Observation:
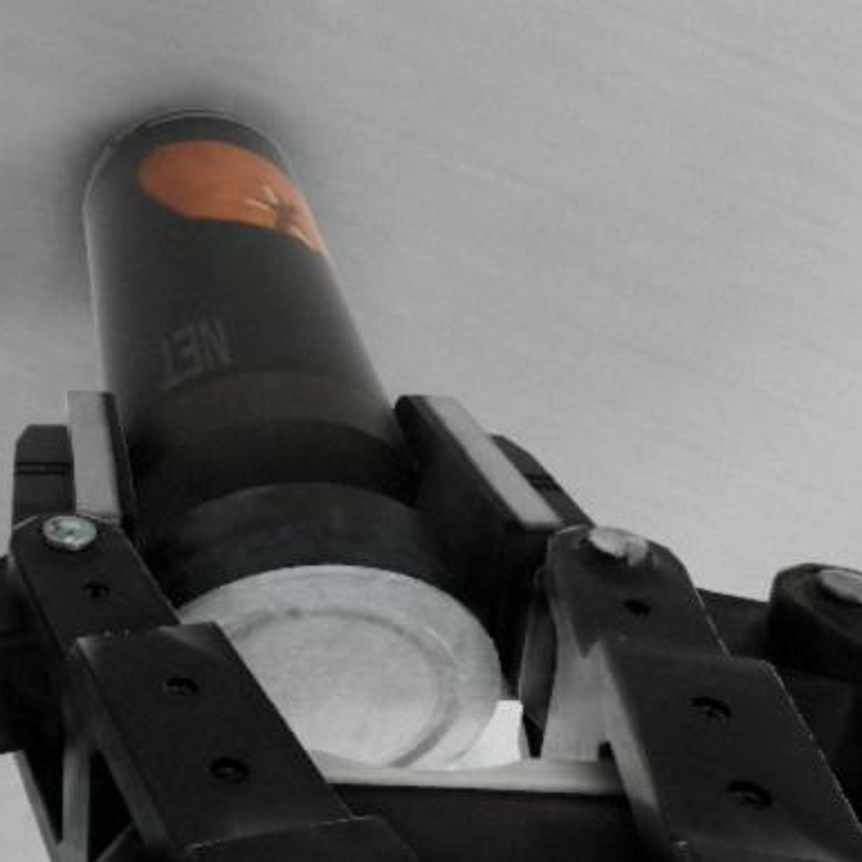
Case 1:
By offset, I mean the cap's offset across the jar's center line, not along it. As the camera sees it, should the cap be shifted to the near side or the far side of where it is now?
the far side
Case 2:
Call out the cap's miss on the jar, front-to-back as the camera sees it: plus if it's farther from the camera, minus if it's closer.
-3 mm
